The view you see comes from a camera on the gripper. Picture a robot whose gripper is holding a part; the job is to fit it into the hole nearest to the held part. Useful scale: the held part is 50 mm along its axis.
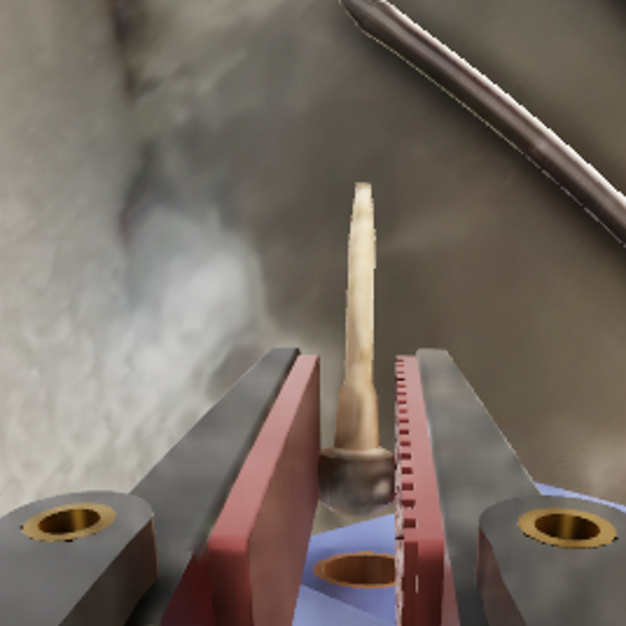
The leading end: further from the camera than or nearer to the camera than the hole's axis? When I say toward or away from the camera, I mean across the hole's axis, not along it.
further

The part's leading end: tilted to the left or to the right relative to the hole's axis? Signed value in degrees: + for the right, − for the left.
-1

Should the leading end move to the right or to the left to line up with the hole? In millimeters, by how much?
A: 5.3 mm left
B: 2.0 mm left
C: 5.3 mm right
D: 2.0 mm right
D

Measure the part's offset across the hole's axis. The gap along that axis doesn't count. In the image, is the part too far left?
Yes
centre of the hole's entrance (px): (367, 569)
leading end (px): (355, 510)
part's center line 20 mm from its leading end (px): (358, 381)
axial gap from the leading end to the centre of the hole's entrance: 8.6 mm
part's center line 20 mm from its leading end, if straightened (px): (357, 381)
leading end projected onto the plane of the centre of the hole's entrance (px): (354, 563)
